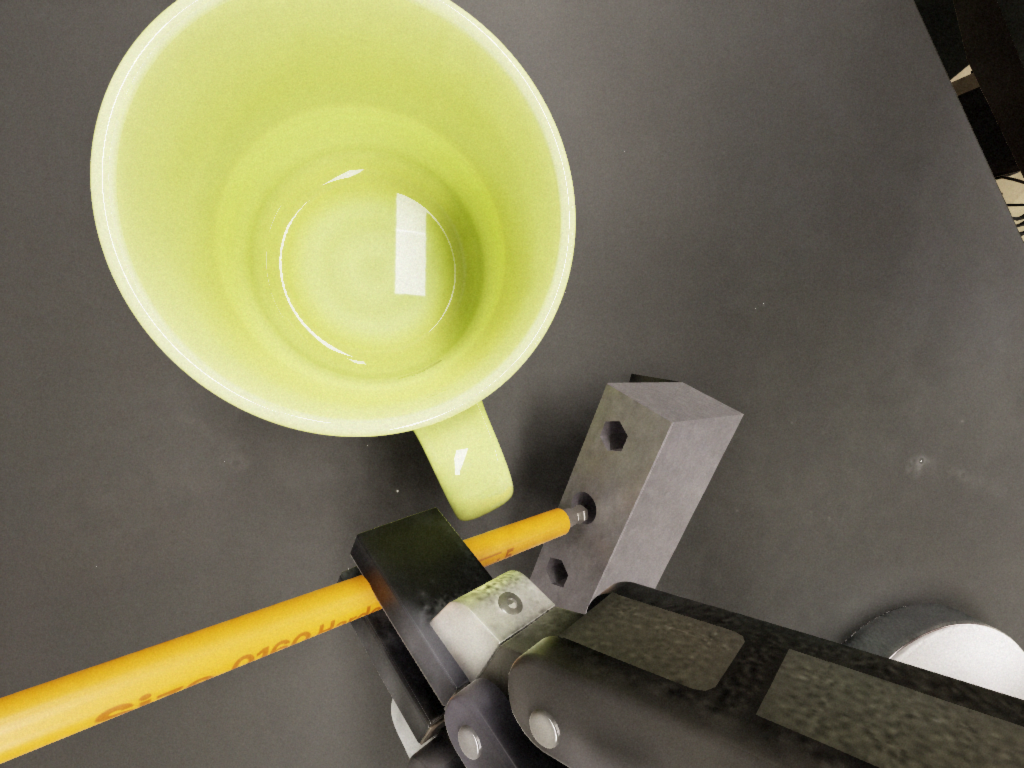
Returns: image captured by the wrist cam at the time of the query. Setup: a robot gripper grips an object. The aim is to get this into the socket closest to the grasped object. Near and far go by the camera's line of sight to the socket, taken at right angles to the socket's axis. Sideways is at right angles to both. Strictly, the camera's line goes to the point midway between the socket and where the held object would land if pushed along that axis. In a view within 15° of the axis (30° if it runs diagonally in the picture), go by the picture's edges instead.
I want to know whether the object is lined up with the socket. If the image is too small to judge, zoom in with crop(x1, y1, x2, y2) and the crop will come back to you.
crop(530, 460, 630, 560)
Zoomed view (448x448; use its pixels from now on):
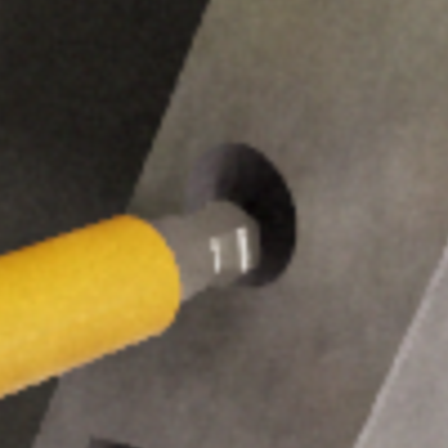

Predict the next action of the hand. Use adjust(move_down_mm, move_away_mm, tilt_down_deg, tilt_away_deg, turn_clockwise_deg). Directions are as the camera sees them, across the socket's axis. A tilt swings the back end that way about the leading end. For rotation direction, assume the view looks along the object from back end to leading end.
adjust(-1.3, -0.2, -3, 1, 0)

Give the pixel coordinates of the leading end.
(239, 235)

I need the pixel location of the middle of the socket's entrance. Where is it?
(239, 214)

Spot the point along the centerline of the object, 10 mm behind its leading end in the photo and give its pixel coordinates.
(146, 270)

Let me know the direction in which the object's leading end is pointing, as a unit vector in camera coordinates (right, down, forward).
[0.72, -0.05, 0.70]

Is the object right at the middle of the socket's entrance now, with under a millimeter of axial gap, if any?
Yes

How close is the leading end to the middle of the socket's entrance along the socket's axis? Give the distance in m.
0.0005 m

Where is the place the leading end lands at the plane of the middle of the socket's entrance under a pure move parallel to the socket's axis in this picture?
(243, 234)

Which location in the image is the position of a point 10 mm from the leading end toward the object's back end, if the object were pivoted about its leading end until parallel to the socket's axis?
(142, 263)
